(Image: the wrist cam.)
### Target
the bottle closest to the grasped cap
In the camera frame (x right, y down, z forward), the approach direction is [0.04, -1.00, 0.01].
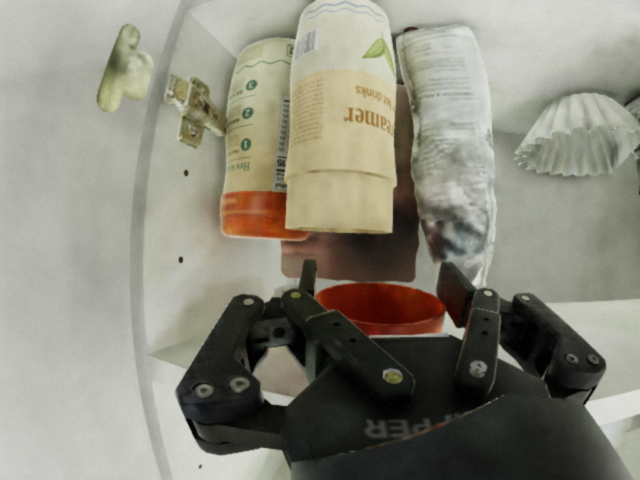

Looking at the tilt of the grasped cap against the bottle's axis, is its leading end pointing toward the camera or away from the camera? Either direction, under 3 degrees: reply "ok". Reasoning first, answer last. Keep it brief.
If it were straight, the grasped cap would be seen about 100° from end-on
It's seen about 108° from end-on
Its back end leans 108 - 100 = 8° away from the camera, so its leading end points toward the camera
So: Toward

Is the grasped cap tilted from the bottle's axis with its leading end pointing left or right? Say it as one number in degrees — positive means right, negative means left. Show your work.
Leading end at (380, 299)
20 mm back along its center line: (377, 331)
If it were straight, that would be at (378, 333)
The difference has a component of 0.5 px left
At about 1.73 px/mm, that's 0.5 / 1.73 = 0.3 mm
Its back end leans asin(0.3 / 20) = 1° that way, so its leading end points right
So: 1
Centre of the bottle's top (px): (339, 230)
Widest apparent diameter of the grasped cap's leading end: 132 px
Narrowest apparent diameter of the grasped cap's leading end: 43 px
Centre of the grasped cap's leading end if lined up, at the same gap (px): (336, 290)
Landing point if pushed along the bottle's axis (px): (384, 230)
